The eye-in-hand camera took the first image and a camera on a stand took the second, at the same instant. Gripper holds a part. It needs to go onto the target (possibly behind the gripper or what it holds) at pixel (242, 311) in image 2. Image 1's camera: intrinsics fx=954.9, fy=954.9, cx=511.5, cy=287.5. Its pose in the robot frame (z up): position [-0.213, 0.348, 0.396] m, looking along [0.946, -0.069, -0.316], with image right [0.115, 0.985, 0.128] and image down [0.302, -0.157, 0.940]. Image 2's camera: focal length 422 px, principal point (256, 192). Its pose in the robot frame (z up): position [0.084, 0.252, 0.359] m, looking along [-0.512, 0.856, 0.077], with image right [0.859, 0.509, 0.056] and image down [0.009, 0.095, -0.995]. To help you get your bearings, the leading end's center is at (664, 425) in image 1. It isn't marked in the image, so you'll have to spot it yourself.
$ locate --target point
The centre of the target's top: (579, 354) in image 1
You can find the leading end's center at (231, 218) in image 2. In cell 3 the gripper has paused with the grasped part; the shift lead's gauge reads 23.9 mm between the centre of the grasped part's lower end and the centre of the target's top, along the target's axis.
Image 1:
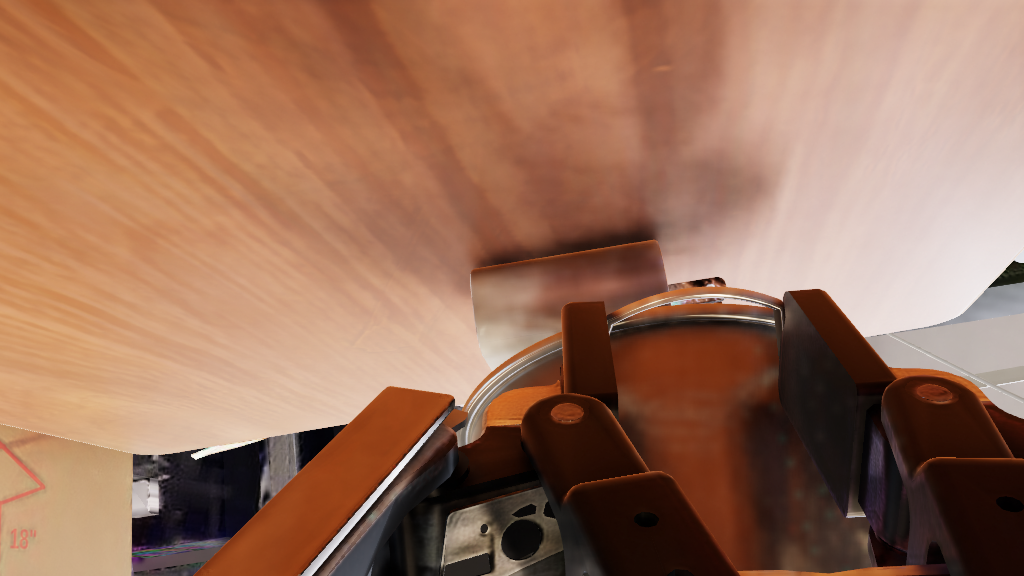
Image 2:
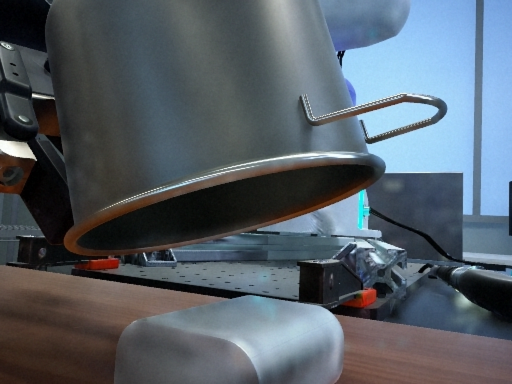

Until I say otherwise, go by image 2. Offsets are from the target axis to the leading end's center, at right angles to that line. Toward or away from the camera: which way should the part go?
Toward the camera
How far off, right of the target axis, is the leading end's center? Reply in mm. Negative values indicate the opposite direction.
-4.7
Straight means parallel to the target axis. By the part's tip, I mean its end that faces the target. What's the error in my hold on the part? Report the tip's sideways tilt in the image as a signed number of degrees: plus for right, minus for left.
17°
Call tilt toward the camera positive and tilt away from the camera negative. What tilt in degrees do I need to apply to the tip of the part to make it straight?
-8°
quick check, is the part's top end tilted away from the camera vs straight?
yes
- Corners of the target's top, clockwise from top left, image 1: (478, 355), (674, 324), (669, 354), (495, 381)
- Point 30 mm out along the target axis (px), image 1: (597, 471)
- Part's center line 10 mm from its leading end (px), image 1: (671, 465)
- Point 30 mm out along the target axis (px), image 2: (249, 194)
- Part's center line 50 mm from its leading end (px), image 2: (197, 76)
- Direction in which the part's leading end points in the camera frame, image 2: [0.24, 0.95, -0.20]
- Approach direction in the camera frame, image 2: [-0.06, 1.00, -0.08]
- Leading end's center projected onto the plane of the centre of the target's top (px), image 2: (226, 295)
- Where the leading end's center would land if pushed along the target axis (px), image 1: (647, 327)
